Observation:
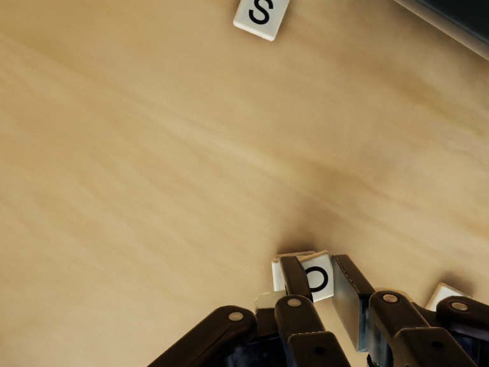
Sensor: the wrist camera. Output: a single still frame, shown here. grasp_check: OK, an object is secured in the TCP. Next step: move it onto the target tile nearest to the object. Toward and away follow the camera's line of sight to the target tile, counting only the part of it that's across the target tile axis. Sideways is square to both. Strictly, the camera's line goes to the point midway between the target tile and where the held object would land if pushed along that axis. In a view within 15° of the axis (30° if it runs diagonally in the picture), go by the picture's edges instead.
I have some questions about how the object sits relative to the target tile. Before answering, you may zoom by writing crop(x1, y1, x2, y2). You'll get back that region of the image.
crop(250, 190, 400, 340)
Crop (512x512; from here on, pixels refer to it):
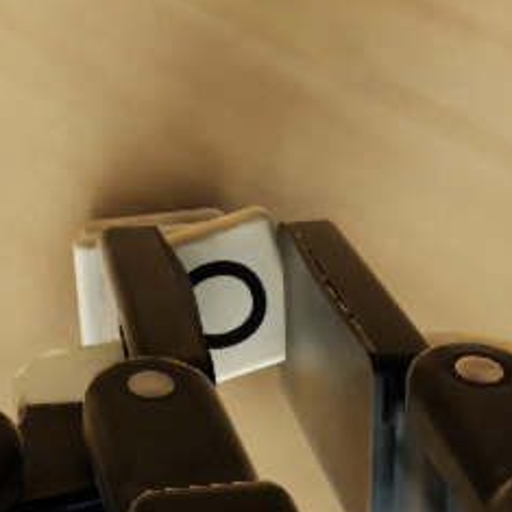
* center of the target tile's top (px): (156, 307)
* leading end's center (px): (212, 295)
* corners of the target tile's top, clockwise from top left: (74, 242), (224, 226), (236, 371), (88, 388)
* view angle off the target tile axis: 21.0 degrees
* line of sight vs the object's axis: 20.3 degrees
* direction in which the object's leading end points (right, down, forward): [-0.03, -0.06, 1.00]
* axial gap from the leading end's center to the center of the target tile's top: 2 mm
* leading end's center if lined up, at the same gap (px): (158, 312)
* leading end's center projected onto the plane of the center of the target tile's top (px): (209, 290)
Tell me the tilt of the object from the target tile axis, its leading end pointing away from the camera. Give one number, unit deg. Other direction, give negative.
1.5
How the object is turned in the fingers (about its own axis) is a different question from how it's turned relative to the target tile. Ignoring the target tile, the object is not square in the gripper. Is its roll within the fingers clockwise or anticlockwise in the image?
Anticlockwise
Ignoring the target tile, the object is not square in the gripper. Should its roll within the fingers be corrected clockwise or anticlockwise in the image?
Clockwise
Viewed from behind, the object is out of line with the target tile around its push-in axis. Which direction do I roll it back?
Clockwise
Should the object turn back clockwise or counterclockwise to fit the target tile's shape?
clockwise
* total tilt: 1.5 degrees
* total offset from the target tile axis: 7 mm
